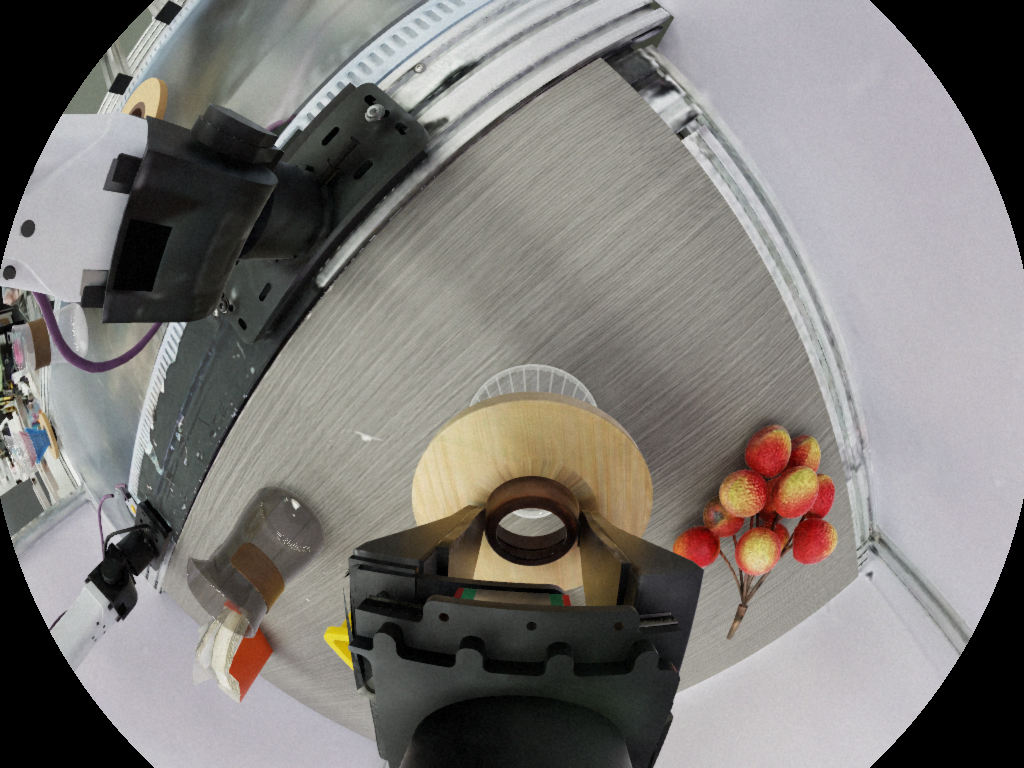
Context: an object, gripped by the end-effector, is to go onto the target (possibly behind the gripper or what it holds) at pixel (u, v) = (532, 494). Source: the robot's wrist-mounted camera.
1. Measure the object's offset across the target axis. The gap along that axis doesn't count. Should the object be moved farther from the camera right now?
No
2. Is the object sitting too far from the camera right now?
Yes
